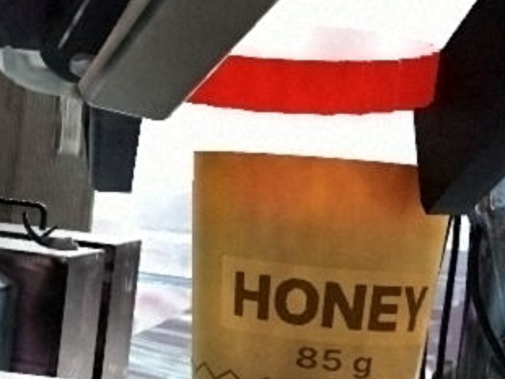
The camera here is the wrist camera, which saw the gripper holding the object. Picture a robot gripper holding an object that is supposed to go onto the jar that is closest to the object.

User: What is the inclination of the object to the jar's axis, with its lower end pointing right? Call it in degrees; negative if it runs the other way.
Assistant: 0
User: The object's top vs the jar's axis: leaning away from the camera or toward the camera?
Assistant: Toward
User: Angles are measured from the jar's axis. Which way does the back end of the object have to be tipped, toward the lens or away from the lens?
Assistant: Away from the lens
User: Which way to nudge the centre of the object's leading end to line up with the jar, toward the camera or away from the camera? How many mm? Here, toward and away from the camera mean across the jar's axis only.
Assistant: Unclear from this view: somewhere between 3 mm away and 32 mm away. I'd look again from closer, or from another side.
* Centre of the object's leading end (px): (273,85)
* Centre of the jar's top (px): (321,160)
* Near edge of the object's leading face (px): (265,113)
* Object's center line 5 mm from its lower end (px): (276,54)
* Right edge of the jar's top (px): (457,171)
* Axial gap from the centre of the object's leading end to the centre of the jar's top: 11 mm
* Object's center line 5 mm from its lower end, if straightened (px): (276,54)
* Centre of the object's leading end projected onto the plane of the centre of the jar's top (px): (266,152)
